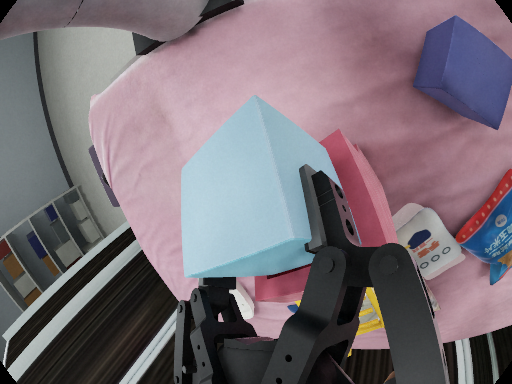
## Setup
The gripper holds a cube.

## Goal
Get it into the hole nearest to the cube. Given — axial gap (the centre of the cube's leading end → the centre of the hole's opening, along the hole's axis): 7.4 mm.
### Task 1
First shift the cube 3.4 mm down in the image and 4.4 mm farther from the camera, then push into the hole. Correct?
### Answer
No. Swing the cube's back end 7° up in the image and 8° farther from the camera, pivoting on its leading end. Then make that move, and guide it straight in.

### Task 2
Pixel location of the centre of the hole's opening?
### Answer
(299, 219)

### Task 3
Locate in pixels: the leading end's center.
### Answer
(299, 214)

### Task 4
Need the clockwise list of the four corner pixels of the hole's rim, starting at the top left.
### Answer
(261, 200), (329, 157), (357, 248), (266, 279)

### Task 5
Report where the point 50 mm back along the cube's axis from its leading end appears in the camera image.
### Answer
(246, 199)

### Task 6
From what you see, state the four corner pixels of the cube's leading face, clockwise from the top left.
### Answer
(256, 192), (325, 148), (362, 244), (271, 275)

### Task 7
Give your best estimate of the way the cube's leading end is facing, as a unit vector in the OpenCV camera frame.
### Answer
[0.70, 0.23, 0.67]

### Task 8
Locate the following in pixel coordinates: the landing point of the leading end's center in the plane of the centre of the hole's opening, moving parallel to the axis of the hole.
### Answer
(305, 217)

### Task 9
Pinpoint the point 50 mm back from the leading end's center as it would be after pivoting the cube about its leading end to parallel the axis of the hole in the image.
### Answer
(244, 184)

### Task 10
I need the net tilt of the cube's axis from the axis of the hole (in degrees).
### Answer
11°
